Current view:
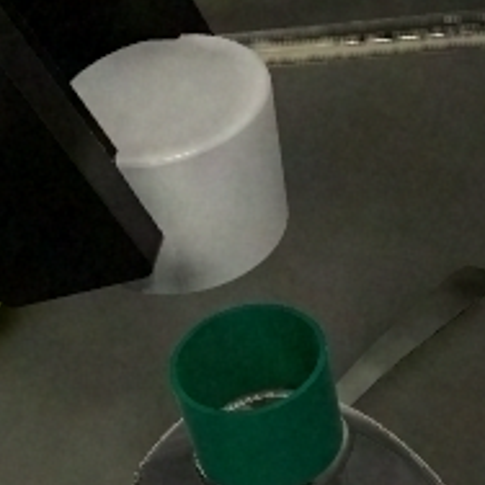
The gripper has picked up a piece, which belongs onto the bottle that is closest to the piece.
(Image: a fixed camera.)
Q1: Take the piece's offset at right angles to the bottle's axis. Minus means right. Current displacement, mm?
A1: 2.8 mm
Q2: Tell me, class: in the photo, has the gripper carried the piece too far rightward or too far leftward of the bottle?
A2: It has carried it too far leftward.
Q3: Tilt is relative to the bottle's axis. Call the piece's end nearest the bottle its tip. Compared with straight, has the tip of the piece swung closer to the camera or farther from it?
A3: farther
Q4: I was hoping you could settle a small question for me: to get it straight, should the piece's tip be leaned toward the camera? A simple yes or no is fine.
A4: Yes
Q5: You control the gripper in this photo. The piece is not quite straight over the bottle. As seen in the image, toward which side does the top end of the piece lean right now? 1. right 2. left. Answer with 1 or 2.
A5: 1
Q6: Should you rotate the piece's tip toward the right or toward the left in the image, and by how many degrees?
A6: Toward the right, 4°
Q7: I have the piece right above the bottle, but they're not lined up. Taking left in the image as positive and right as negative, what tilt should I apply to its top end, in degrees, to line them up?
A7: 4°
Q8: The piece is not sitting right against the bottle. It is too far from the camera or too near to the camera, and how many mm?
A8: Too far from the camera, by 0.8 mm.
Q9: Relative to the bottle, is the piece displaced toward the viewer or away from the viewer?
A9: Away from the viewer
